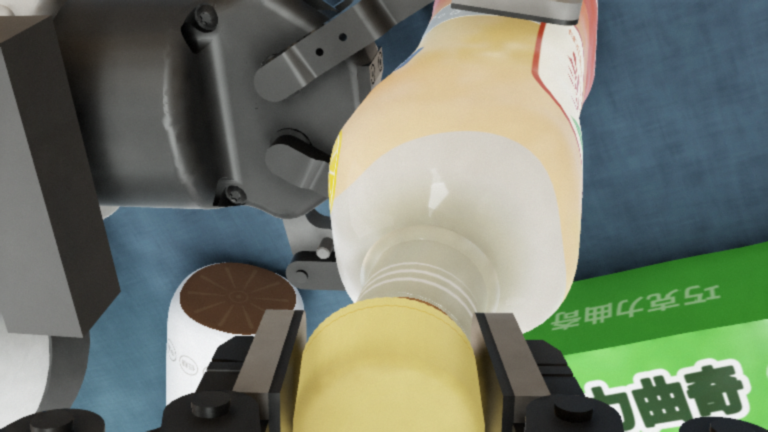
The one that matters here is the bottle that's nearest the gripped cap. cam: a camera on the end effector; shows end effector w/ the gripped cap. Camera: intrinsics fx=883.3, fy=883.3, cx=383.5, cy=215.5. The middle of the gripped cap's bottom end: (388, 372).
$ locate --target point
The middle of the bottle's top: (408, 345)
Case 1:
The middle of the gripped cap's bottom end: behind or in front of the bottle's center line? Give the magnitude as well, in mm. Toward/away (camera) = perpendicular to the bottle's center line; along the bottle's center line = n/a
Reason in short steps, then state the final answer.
Leading end at (388, 372), bottle at (408, 345)
Gap along the axis ≈ 17.4 mm
Pushed straight on, it lands at (408, 314)
Its miss has a component of 29.4 px toward the viewer
Scale that way ≈ 4.07 px/mm
Offset = 29.4 / 4.07 = 7.2 mm
Answer: 7.2 mm in front
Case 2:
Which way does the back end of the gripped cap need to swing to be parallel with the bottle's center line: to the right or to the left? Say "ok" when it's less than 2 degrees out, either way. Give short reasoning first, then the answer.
Leading end at (388, 372)
10 mm back along its center line: (388, 408)
If it were straight, that would be at (374, 410)
The difference has a component of 12.1 px to the right
At about 6.1 px/mm, that's 12.1 / 6.1 = 2.0 mm
Its back end leans asin(2.0 / 10) = 12° that way, so its leading end points to the left
Answer: left
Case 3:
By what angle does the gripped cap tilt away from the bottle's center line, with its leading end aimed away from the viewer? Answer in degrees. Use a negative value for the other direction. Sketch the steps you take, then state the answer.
If it were straight, the gripped cap would be seen about 42° from end-on
It's seen about 35° from end-on
Its back end leans 42 - 35 = 7° toward the viewer, so its leading end points away from the viewer
Answer: 7
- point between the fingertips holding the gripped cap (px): (388, 377)
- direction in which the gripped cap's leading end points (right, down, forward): [0.00, -0.42, 0.91]
